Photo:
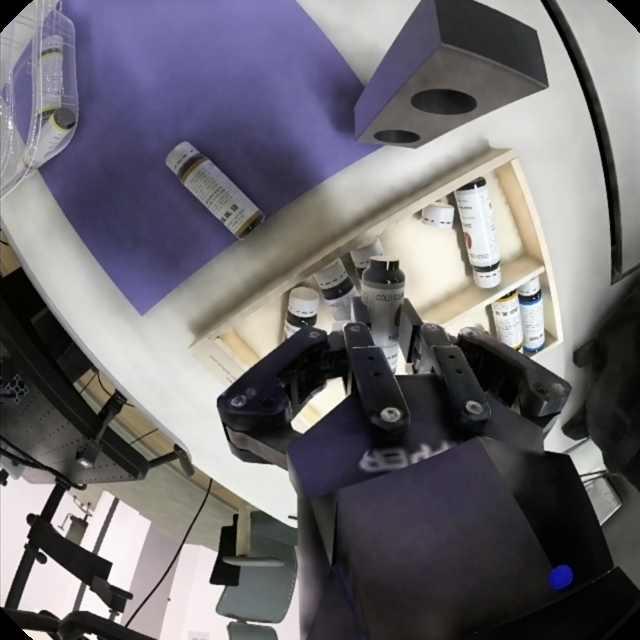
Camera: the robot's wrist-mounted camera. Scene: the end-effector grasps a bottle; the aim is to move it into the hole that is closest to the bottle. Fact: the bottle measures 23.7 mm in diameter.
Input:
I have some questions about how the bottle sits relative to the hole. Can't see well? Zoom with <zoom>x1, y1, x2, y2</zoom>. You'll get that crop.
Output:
<zoom>280, 30, 580, 330</zoom>
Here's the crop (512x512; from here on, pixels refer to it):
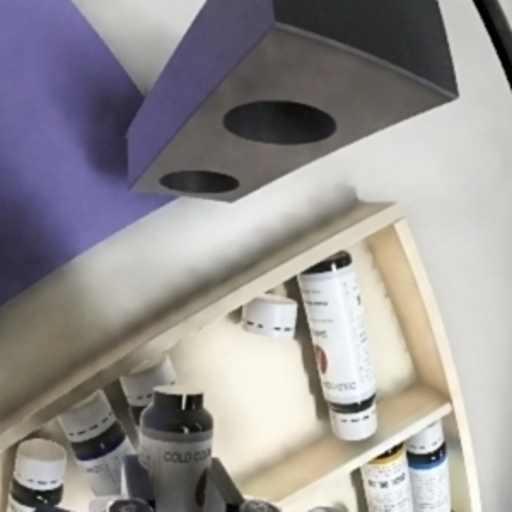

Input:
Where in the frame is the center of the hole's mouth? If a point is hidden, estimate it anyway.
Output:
[199, 182]

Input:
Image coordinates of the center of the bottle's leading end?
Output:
[178, 389]

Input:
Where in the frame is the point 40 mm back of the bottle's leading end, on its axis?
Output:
[171, 507]

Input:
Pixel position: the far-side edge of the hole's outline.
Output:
[198, 193]

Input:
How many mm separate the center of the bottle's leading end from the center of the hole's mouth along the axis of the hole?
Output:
65.8 mm

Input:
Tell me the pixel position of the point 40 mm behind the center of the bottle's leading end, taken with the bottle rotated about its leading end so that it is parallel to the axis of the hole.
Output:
[170, 510]

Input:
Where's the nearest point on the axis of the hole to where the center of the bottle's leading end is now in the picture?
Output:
[195, 391]

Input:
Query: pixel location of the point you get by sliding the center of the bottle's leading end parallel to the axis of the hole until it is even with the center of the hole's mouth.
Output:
[182, 184]

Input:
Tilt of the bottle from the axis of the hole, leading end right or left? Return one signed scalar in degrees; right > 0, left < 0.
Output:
0

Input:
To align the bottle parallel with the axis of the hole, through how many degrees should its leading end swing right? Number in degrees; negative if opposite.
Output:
0

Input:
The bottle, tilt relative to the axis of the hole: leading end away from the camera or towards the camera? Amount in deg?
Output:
towards, 4°

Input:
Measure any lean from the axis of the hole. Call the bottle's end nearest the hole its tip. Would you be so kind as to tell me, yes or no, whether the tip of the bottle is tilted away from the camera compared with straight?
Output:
No

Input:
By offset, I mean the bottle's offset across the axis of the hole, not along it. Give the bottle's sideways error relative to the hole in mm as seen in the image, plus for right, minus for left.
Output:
-5.3 mm

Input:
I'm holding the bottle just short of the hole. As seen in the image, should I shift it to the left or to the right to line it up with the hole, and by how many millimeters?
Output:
To the right, 5.3 mm
